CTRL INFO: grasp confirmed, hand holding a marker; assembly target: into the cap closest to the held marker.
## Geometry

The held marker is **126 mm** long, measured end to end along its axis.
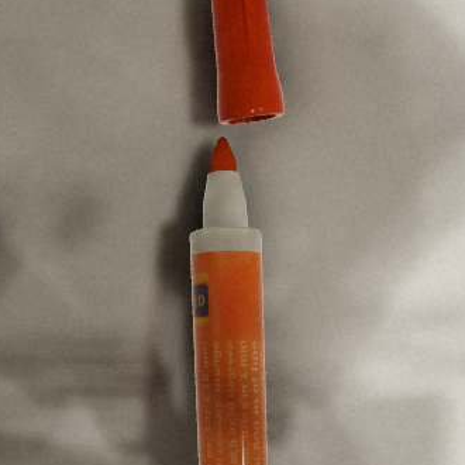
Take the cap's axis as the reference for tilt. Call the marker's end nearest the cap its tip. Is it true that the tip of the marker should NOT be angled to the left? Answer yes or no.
no
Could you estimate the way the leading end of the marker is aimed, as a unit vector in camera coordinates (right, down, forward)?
[-0.03, -1.00, -0.05]
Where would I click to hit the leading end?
(222,136)
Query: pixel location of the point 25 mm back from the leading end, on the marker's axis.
(225,247)
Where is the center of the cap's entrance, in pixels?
(251,119)
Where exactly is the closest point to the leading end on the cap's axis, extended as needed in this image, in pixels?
(253,131)
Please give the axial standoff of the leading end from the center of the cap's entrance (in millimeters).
2.5
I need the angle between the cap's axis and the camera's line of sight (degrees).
84
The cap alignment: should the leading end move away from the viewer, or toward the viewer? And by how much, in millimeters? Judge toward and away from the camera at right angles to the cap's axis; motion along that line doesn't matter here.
Hard to tell from this view: probably between 4.0 mm toward and 8.0 mm away. I'd look again from closer, or from another side.
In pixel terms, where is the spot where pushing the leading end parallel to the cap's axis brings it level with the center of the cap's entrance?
(220,124)
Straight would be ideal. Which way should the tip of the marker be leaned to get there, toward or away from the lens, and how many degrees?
Toward the lens, 13°
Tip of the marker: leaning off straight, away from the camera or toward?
Away
